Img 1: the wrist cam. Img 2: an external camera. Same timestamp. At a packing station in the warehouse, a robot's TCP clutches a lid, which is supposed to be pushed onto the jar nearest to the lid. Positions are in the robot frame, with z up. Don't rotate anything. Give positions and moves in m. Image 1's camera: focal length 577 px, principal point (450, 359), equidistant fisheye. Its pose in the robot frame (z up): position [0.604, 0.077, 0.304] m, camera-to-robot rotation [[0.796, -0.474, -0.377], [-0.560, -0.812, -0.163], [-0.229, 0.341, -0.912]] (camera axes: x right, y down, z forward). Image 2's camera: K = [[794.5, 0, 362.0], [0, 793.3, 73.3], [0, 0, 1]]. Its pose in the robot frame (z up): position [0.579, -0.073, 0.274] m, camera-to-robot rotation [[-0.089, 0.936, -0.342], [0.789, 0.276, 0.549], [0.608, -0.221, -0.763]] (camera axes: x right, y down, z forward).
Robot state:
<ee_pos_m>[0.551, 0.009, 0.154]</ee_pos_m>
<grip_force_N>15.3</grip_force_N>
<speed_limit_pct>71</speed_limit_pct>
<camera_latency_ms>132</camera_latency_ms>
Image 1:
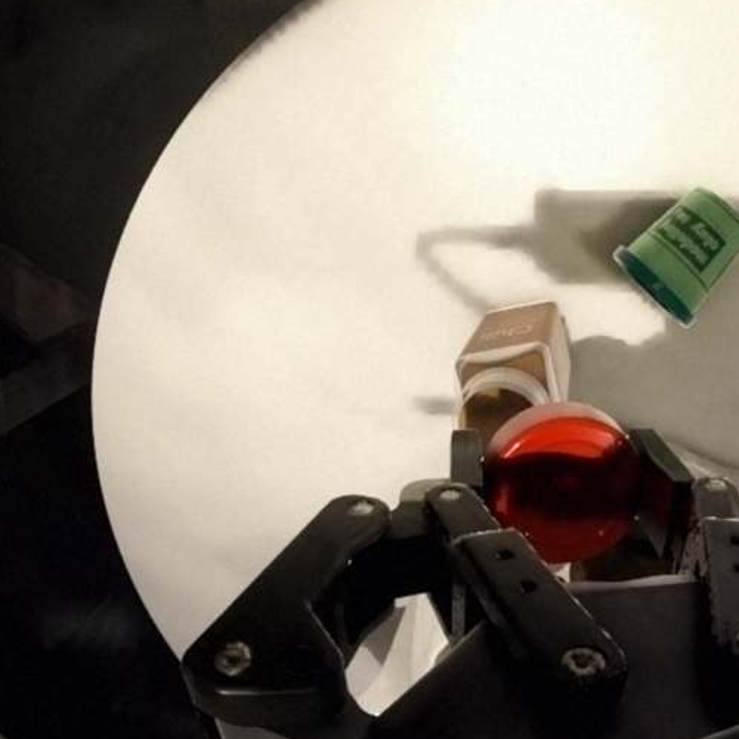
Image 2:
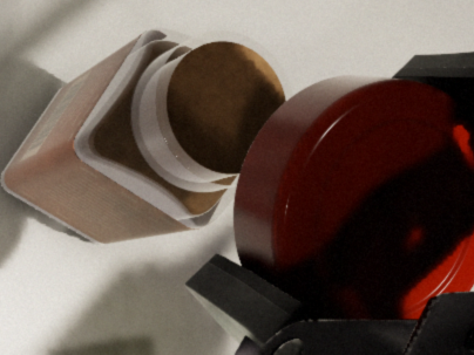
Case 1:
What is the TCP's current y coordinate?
0.009 m

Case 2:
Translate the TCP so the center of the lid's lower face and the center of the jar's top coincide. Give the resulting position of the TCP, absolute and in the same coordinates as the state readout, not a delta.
[0.522, 0.011, 0.098]
